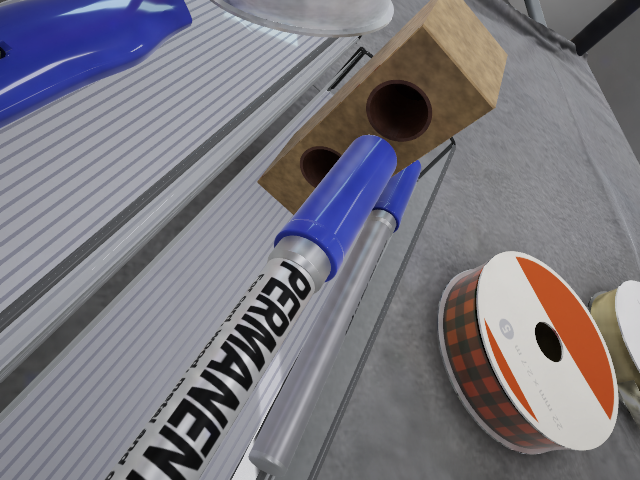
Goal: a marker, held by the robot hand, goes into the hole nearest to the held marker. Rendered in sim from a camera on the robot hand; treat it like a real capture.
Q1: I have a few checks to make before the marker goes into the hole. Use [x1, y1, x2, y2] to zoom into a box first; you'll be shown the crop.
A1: [150, 20, 490, 360]
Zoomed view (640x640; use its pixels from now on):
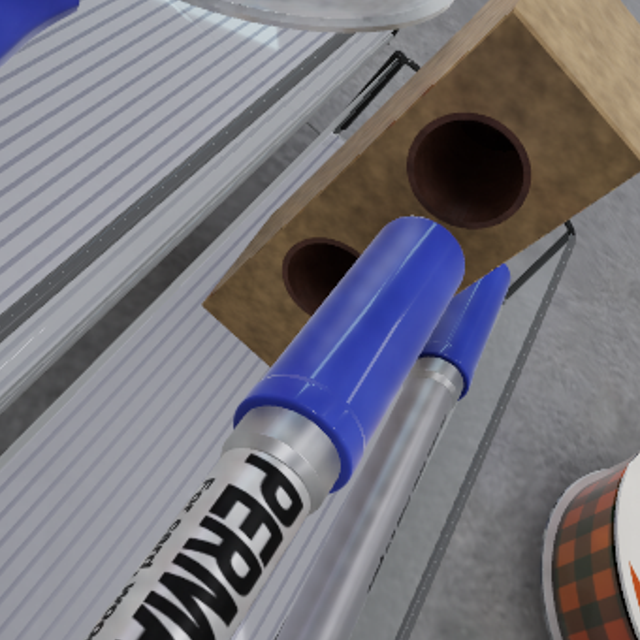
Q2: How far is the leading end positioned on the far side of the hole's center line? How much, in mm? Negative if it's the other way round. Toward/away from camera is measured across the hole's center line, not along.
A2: 6.6
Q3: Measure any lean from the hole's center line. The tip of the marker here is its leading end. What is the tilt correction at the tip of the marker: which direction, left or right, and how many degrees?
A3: Left, 4°
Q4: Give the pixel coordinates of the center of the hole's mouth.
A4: (467, 173)
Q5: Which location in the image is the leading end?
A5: (420, 257)
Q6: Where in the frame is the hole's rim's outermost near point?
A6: (492, 126)
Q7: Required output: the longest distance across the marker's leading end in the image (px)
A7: 95 px
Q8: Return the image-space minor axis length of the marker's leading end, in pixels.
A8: 77 px
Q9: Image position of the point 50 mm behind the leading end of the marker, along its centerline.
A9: (279, 463)
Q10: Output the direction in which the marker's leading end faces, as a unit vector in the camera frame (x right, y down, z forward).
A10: [0.43, -0.64, 0.64]
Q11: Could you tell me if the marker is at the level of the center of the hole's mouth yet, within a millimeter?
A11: No
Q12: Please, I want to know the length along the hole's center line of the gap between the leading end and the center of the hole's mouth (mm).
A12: 17.9 mm
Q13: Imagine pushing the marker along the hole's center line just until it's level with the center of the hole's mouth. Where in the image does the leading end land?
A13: (449, 202)
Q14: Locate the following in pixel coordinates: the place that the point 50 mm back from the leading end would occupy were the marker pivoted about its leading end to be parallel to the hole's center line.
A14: (305, 476)
